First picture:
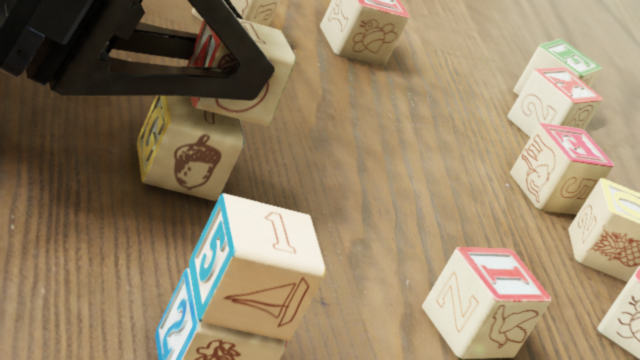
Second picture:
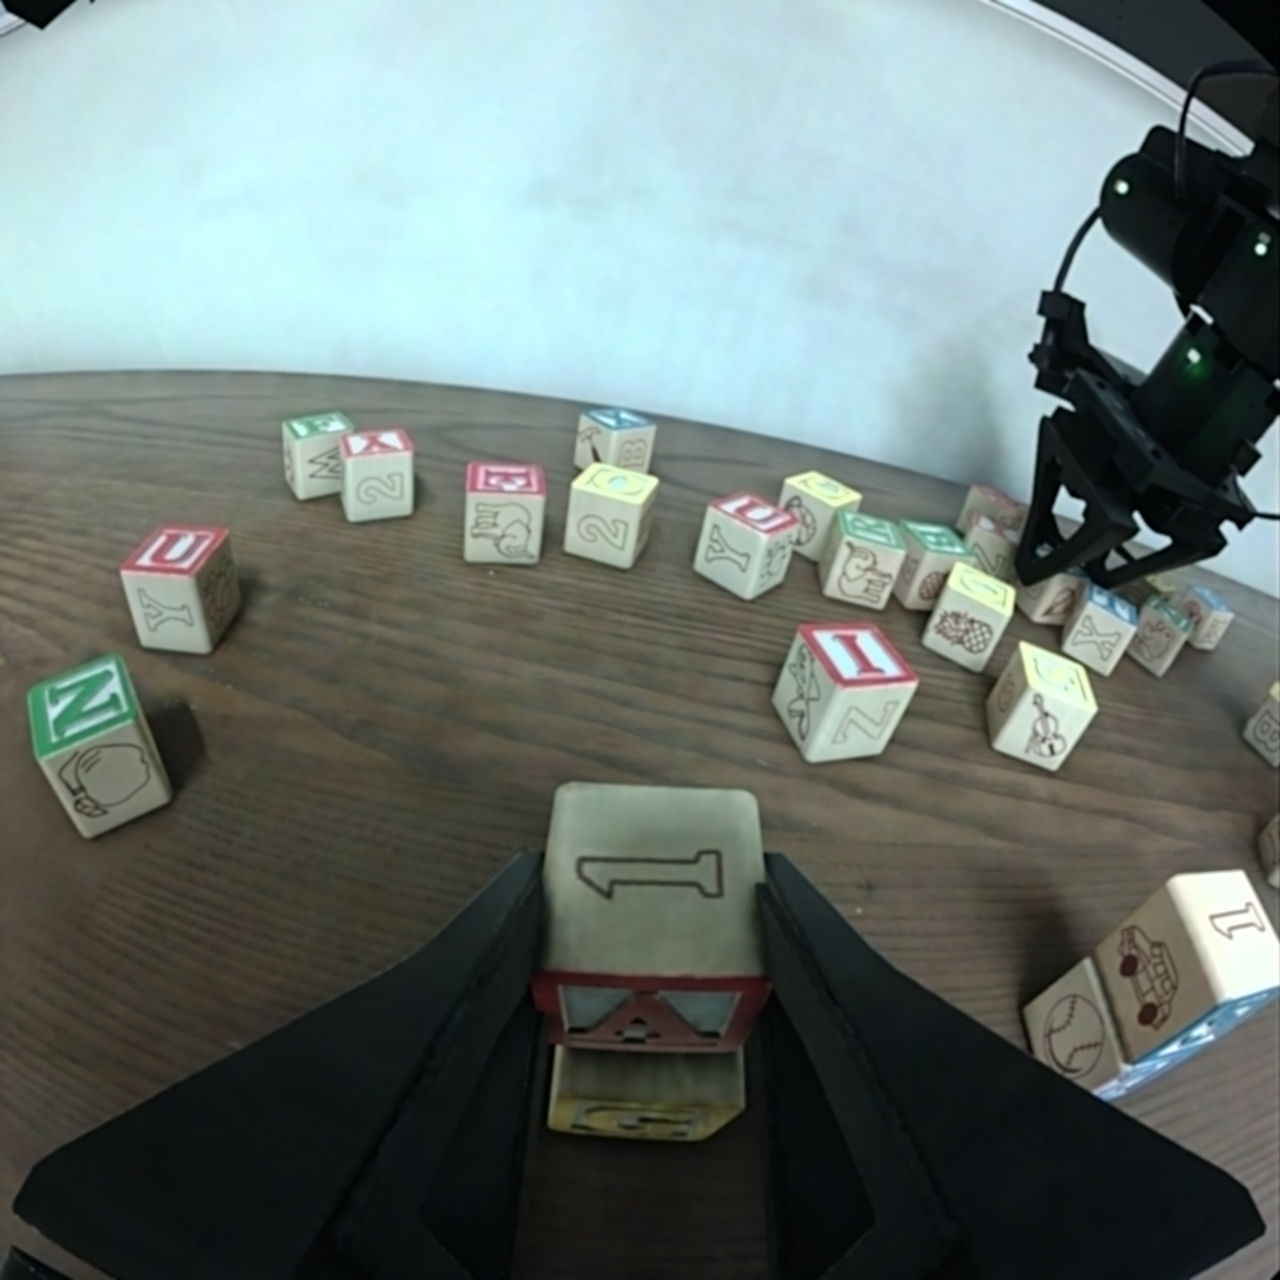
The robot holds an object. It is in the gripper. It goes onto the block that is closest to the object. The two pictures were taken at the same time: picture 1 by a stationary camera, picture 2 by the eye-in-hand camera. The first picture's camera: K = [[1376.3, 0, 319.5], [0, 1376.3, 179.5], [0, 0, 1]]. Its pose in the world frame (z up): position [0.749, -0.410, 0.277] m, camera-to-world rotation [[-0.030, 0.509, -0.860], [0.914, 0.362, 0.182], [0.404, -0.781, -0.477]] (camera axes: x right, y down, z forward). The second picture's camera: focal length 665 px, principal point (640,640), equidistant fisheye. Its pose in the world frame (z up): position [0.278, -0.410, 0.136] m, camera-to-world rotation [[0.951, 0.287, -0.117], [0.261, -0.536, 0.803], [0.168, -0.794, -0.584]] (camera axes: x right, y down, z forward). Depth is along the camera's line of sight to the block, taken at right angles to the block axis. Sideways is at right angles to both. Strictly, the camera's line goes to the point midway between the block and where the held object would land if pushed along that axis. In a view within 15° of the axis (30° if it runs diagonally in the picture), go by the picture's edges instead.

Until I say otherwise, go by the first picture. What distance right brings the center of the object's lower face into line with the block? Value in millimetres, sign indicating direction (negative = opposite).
-6.2

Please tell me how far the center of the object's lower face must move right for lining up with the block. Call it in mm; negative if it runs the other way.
-6.2

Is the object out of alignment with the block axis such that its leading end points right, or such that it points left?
right

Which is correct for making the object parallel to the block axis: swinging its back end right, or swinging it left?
right

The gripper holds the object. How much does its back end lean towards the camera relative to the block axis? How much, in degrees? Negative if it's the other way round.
-6.8

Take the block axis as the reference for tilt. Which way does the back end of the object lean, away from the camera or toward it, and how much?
Away from the camera, 6.8 degrees.

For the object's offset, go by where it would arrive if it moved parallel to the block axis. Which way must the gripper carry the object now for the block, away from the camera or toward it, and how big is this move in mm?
Toward the camera, 5.3 mm.

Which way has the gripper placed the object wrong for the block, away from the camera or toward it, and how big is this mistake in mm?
Away from the camera, 5.3 mm.
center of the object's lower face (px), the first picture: (225,102)
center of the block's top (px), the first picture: (203,110)
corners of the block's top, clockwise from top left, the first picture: (162,79), (235,100), (246,141), (169,121)
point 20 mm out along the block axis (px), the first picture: (223,67)
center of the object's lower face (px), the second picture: (645,967)
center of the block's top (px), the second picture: (657,1018)
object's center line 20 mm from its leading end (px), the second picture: (651,910)
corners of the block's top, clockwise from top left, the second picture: (577,930), (738,946), (746,1108), (560,1096)
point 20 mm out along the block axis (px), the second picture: (684,970)
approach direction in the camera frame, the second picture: [-0.17, 0.79, 0.58]
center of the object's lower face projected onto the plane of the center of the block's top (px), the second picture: (641,977)
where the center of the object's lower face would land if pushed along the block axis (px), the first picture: (221,111)
